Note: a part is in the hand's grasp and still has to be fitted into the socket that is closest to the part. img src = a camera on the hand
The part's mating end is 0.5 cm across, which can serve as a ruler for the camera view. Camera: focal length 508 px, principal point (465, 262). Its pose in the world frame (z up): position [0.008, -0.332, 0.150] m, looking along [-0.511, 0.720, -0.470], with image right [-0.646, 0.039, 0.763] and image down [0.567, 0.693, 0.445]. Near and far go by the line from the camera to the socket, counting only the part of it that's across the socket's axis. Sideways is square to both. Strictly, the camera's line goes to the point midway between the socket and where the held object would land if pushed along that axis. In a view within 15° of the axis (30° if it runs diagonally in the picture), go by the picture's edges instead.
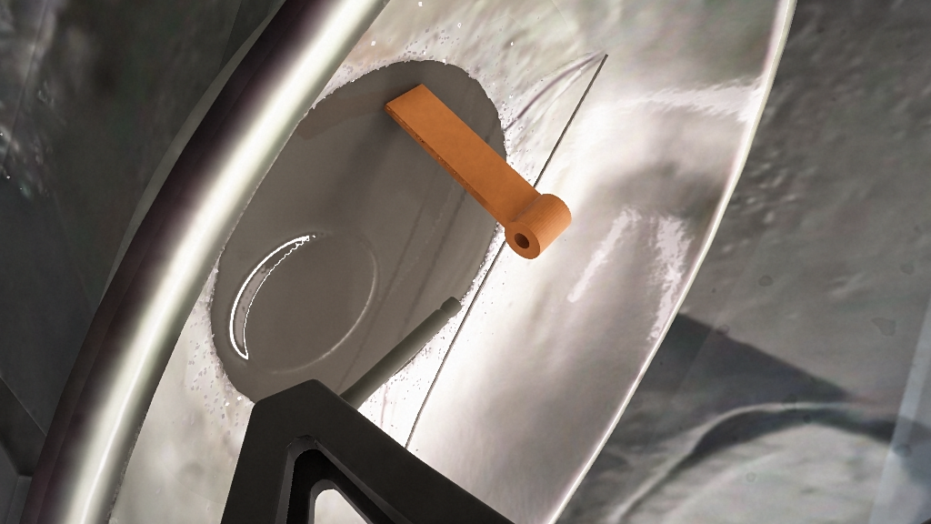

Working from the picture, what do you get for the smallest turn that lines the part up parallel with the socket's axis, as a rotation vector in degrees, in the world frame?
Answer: [0, 0, 1]
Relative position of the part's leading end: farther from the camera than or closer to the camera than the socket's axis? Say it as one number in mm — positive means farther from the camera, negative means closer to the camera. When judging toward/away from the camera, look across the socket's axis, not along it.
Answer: -4.6
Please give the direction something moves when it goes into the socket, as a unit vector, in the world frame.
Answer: [-1.00, 0.00, 0.00]
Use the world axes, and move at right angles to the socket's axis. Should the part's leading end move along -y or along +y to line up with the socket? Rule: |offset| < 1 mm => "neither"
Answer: +y
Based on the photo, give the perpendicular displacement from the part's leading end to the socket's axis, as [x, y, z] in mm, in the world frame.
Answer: [0.0, 3.9, -2.5]
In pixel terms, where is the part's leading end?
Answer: (455, 303)
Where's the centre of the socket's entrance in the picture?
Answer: (521, 241)
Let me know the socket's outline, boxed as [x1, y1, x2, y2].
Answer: [514, 233, 529, 248]
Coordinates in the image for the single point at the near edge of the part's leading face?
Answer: (458, 300)
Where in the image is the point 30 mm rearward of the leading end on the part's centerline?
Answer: (376, 377)
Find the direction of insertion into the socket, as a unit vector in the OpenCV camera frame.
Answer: [0.65, -0.57, 0.51]
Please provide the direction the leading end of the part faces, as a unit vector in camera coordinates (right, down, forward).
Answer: [0.64, -0.56, 0.52]
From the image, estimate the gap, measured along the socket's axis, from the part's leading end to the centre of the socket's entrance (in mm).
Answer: 35.0 mm
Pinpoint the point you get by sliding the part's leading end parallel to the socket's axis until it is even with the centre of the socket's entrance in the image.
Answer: (528, 235)
